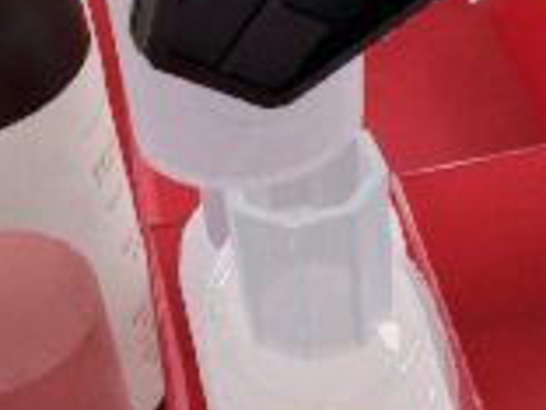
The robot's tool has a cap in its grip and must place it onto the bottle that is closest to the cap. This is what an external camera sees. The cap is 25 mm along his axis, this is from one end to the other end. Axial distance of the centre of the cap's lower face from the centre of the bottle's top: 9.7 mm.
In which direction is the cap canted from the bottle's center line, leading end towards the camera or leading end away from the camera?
Towards

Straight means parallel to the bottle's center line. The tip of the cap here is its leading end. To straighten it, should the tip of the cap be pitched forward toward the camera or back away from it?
The tip should be pitched back away from the camera.

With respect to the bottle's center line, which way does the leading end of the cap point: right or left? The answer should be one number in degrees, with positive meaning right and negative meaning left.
-1

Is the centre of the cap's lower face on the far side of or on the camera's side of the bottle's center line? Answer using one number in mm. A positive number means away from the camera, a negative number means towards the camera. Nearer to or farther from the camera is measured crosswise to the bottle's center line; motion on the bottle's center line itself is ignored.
-3.0

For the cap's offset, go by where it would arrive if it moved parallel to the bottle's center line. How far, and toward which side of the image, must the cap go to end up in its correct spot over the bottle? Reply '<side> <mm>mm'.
right 4.7mm

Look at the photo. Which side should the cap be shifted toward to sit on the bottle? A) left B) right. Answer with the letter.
B
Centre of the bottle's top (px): (302, 170)
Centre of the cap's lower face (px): (246, 118)
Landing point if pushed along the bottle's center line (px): (257, 196)
